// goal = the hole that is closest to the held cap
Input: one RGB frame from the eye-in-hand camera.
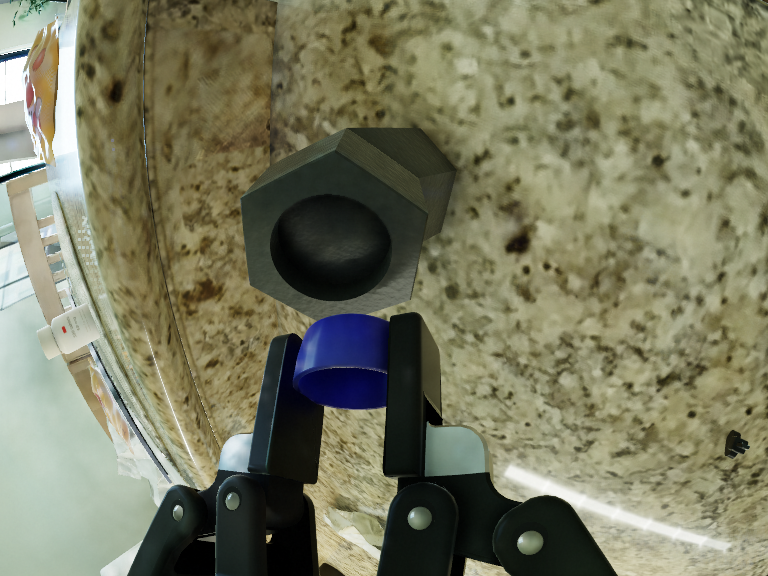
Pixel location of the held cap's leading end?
(355, 339)

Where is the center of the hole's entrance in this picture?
(329, 252)

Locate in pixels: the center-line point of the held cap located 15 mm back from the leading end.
(352, 391)

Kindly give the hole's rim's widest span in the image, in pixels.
122 px

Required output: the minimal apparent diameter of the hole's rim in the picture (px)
106 px

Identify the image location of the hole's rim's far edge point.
(324, 300)

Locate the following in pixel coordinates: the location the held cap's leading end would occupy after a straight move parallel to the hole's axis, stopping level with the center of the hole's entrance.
(359, 298)

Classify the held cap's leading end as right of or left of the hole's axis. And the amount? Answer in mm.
Right, 10.7 mm

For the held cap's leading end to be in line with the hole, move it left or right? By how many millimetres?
Left, 10.7 mm

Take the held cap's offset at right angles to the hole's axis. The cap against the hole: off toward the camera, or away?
away

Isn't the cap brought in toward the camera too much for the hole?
No

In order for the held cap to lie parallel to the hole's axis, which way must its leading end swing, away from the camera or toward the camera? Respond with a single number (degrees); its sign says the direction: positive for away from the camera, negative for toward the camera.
14

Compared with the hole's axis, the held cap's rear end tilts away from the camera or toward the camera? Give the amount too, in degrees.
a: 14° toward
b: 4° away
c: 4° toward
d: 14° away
d
